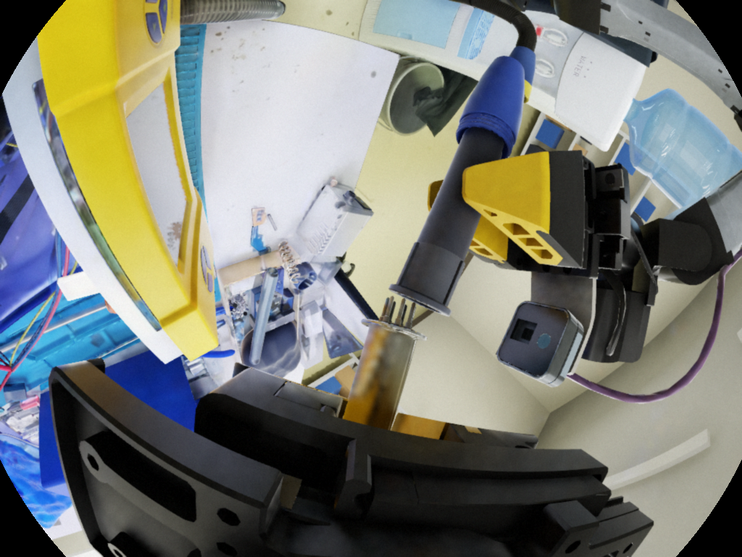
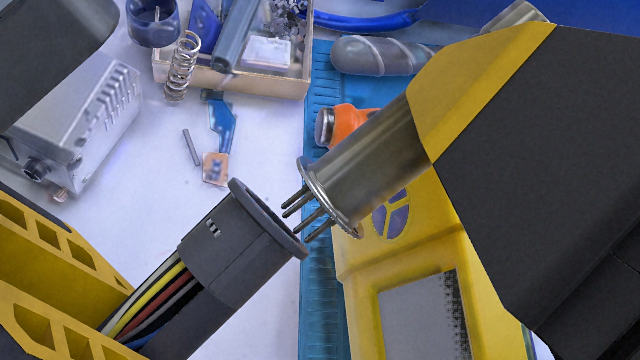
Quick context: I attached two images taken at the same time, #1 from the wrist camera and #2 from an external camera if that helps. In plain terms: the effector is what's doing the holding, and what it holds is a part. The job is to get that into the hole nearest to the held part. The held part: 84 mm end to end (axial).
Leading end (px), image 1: (402, 301)
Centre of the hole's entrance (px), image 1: (418, 303)
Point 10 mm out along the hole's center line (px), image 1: (409, 323)
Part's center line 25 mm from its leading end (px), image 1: (386, 357)
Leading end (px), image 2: (294, 225)
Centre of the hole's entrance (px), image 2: (271, 215)
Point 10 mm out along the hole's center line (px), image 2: (297, 190)
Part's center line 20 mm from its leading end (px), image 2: (349, 182)
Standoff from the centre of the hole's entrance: 2 mm
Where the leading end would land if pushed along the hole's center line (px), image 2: (288, 231)
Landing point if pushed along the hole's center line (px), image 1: (404, 295)
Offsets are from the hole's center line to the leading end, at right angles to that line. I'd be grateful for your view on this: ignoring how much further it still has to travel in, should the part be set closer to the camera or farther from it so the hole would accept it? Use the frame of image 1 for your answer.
farther
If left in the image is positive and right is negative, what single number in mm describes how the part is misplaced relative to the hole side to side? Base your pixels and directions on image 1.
+7 mm
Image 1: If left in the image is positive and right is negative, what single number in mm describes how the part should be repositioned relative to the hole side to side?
-7 mm
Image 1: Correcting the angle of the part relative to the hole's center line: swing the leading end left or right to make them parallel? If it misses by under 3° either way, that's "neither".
Right
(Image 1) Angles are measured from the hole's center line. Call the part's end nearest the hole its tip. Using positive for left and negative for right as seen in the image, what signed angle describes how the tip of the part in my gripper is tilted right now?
10°
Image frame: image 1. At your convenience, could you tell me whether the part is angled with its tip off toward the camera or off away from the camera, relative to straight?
Away
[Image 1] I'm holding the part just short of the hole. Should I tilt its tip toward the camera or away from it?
Toward the camera.
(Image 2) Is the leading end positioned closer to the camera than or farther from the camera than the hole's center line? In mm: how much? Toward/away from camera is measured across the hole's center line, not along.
5 mm farther
